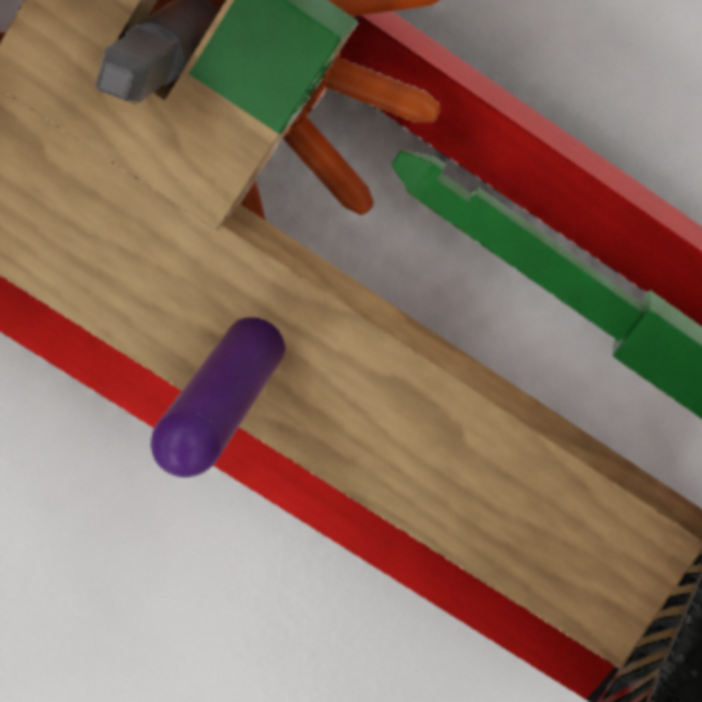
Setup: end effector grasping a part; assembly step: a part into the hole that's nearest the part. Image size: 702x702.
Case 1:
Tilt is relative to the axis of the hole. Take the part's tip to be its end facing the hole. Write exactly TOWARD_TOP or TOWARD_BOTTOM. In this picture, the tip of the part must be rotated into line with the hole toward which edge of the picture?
TOWARD_BOTTOM
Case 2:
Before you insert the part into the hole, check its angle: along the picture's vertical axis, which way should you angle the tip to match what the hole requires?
Down
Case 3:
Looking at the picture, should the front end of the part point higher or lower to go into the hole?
lower
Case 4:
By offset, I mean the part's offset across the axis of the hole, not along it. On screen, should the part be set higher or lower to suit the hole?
higher
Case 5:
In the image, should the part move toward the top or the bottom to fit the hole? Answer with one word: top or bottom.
top
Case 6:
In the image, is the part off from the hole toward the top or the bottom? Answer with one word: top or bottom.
bottom
